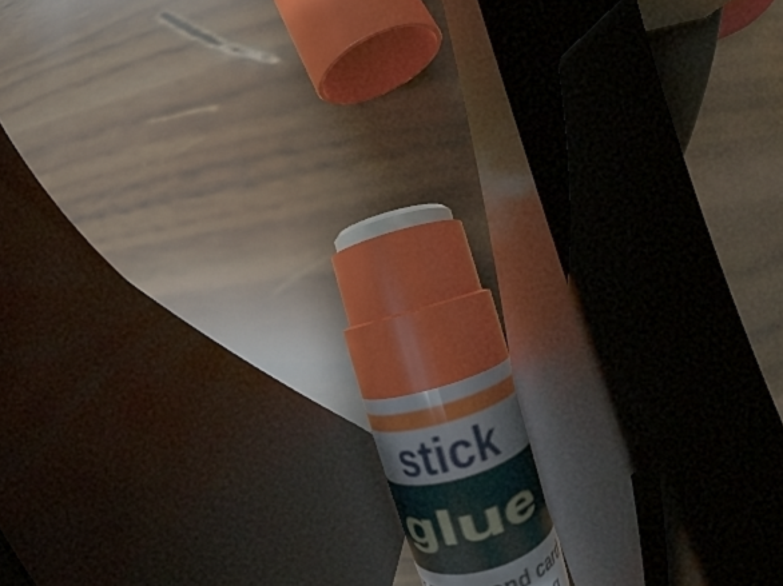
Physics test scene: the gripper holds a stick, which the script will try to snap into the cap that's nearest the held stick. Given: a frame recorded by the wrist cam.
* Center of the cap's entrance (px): (381, 66)
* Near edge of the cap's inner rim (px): (370, 37)
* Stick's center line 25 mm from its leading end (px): (431, 361)
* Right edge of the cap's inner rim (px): (437, 39)
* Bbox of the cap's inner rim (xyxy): [323, 26, 436, 102]
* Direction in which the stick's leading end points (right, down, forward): [-0.27, -0.95, 0.16]
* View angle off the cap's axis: 64°
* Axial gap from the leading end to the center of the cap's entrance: 27.6 mm
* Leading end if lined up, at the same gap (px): (448, 194)
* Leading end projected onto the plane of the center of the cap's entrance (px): (327, 91)
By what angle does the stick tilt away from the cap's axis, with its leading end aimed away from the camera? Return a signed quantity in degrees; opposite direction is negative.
1
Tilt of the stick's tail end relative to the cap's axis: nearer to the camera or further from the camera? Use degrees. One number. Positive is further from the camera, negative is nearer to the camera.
-1
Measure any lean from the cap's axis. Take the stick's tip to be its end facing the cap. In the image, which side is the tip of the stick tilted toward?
Right
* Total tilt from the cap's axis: 10°
